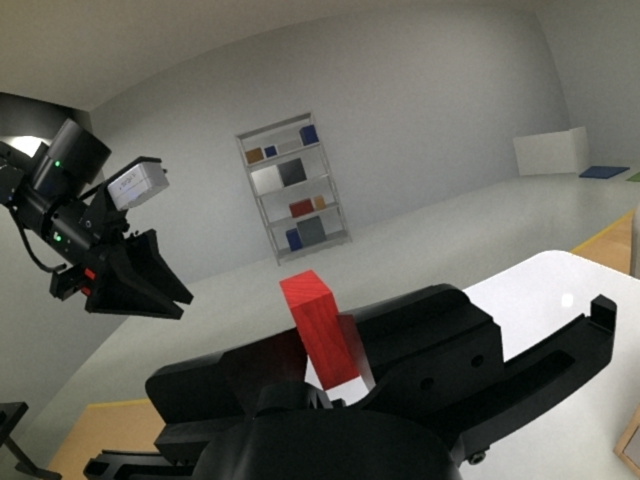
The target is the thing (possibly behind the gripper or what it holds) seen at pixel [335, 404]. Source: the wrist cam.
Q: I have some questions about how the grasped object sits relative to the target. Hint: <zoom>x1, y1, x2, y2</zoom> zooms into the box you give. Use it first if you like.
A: <zoom>260, 320, 400, 460</zoom>
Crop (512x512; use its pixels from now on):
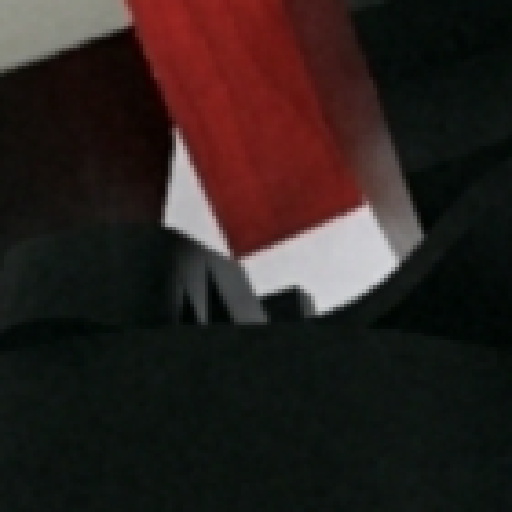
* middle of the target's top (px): [275, 308]
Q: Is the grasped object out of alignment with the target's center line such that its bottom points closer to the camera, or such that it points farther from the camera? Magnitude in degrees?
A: 2° closer
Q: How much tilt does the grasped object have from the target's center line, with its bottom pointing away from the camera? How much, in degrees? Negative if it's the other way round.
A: -2
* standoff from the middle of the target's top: 3.13 cm
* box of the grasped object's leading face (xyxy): [172, 75, 367, 263]
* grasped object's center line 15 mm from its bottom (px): [229, 80]
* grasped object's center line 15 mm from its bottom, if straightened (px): [230, 82]
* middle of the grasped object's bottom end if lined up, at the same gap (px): [217, 173]
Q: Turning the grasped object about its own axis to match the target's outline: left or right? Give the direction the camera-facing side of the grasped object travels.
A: left
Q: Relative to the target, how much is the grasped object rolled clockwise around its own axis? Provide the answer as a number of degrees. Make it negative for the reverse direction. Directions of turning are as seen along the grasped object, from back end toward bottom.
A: -13
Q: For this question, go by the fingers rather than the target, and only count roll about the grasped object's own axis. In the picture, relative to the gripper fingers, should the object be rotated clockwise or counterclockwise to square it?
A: It should be rotated clockwise.
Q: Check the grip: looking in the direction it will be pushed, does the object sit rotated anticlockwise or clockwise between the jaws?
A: It sits rotated anticlockwise between the jaws.
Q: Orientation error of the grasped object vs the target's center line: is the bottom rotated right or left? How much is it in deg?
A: 0°
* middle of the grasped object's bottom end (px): [259, 160]
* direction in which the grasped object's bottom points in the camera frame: [0.30, 0.93, 0.21]
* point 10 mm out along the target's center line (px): [258, 269]
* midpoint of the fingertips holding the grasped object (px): [219, 18]
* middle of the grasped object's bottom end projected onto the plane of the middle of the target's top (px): [313, 297]
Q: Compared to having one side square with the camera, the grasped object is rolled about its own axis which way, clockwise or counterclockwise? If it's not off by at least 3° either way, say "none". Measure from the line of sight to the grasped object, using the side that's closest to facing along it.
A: counterclockwise
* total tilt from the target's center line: 2°
